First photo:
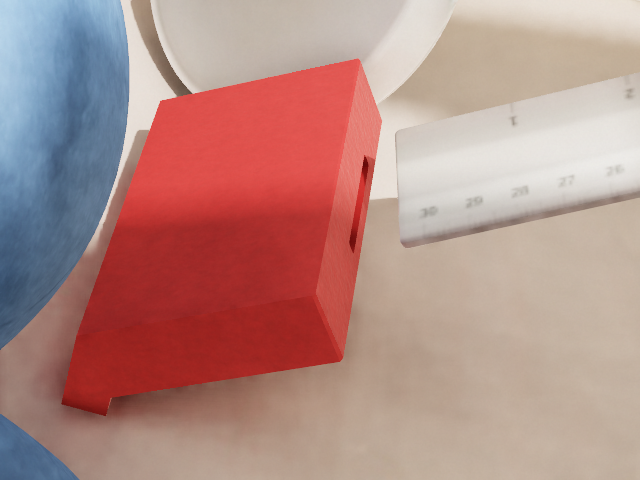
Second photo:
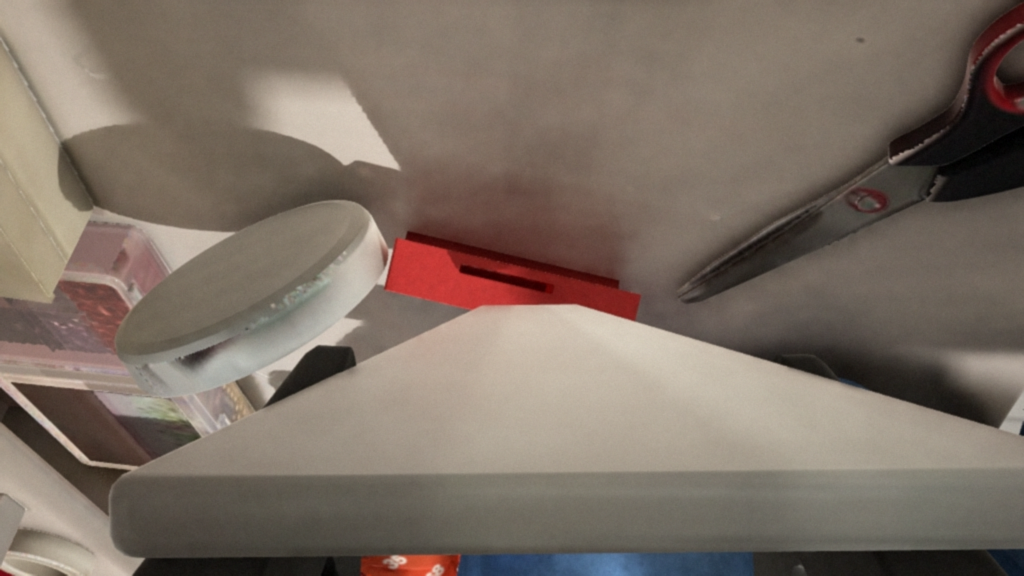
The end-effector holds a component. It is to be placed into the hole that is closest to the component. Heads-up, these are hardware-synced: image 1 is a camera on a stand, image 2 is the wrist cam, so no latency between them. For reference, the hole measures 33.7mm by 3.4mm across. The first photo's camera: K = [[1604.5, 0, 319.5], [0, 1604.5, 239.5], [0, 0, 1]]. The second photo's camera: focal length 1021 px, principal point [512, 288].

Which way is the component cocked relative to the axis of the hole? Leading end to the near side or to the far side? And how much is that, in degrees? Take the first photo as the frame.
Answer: 3° to the near side
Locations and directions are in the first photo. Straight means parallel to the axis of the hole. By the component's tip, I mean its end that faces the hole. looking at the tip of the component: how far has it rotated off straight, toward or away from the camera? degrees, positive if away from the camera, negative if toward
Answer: -3°
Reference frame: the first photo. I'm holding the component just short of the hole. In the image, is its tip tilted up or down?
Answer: Down
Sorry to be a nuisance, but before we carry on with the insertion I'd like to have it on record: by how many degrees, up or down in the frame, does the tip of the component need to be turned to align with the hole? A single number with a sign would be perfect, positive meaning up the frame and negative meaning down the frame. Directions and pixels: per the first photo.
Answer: +2°
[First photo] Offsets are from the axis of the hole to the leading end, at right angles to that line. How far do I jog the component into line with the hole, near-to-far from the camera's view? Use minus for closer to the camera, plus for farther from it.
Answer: +12 mm
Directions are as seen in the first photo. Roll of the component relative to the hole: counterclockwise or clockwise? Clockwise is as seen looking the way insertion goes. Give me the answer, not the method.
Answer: Counterclockwise
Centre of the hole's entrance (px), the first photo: [359, 202]
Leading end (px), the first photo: [397, 188]
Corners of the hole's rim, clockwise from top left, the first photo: [364, 153], [368, 164], [353, 255], [348, 243]
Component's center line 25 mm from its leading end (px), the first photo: [509, 163]
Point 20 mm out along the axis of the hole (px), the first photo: [443, 186]
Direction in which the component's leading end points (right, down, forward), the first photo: [-0.95, 0.21, 0.25]
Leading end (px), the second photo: [529, 308]
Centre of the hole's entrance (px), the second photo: [506, 278]
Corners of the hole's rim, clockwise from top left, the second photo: [460, 263], [554, 284], [552, 294], [458, 272]
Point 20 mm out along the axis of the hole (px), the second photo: [509, 278]
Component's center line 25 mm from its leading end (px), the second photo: [530, 310]
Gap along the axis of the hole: 0.012 m
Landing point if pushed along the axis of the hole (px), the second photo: [527, 307]
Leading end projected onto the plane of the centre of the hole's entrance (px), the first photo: [343, 199]
